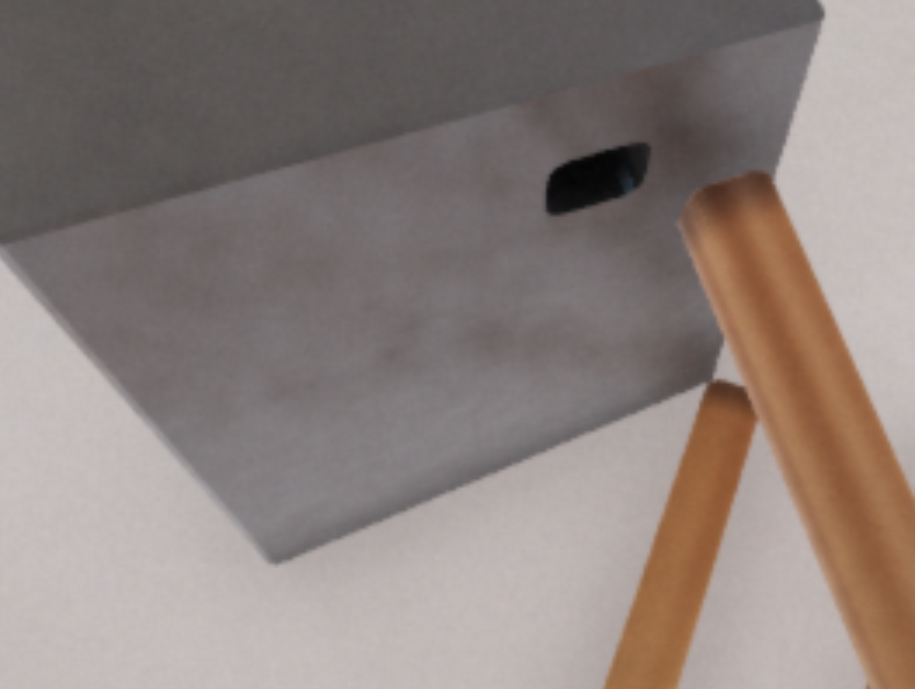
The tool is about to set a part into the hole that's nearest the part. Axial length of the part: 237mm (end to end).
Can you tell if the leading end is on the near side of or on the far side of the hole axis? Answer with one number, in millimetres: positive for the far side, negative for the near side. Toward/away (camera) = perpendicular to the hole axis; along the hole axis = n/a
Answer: 4.7
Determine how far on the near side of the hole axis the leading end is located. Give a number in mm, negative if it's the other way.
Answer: -4.7
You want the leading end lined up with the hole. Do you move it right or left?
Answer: Left
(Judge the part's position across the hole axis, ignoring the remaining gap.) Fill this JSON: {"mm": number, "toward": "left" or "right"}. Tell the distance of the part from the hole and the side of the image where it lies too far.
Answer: {"mm": 8.3, "toward": "right"}
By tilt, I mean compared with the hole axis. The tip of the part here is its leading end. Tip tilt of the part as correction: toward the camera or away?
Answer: As correction, the tip should be tilted 8° away from the camera.
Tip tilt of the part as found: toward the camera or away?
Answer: As found, the tip is tilted 8° toward the camera.
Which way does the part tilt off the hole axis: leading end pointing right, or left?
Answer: Right
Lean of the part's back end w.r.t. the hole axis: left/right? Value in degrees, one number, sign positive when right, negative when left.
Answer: -3
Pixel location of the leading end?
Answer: (720, 191)
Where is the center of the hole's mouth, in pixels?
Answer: (598, 179)
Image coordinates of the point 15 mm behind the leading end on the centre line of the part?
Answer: (792, 357)
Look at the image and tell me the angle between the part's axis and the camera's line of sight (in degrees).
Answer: 74
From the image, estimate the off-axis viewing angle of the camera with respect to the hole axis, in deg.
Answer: 63
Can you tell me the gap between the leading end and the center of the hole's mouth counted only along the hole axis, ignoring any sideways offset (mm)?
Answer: 3.4
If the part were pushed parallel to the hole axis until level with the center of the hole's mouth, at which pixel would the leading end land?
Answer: (704, 159)
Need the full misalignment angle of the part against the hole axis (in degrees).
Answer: 9
